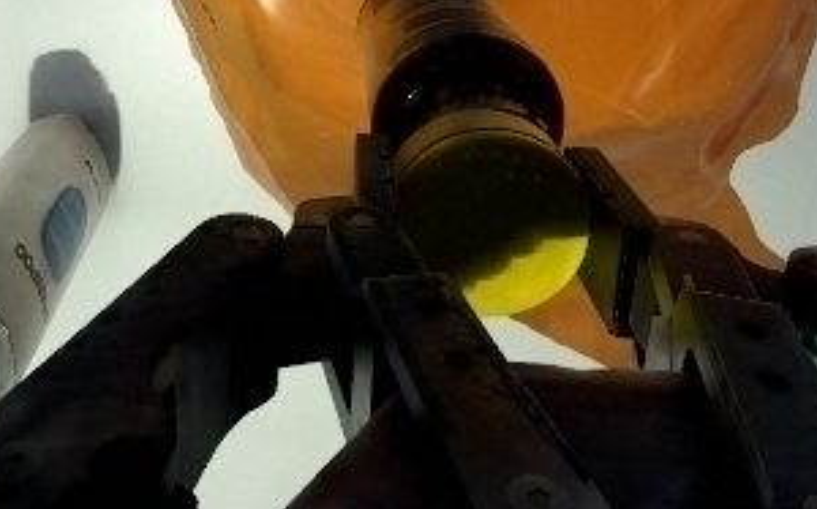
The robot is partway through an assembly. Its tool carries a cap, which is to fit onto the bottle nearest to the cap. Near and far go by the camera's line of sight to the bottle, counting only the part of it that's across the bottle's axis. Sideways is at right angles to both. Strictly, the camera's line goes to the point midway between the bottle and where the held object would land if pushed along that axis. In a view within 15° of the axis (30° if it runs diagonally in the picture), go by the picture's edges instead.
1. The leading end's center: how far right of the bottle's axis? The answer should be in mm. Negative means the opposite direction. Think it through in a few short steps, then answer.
Leading end at [476, 195], bottle at [489, 174]
Gap along the axis ≈ 9.4 mm
Pushed straight on, it lands at [467, 173]
Its miss has a component of 19.8 px left
Scale that way ≈ 4.46 px/mm
Offset = 19.8 / 4.46 = 4.4 mm
So: -4.4

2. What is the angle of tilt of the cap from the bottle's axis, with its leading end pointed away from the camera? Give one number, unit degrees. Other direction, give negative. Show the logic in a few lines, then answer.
Leading end at [476, 195]
10 mm back along its center line: [485, 220]
If it were straight, that would be at [486, 222]
The difference has a component of 2.3 px towards the camera
At about 4.31 px/mm, that's 2.3 / 4.31 = 0.5 mm
Its tail end leans asin(0.5 / 10) = 3° that way, so its leading end points away from the camera
So: 3
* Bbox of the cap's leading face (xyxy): [383, 109, 570, 276]
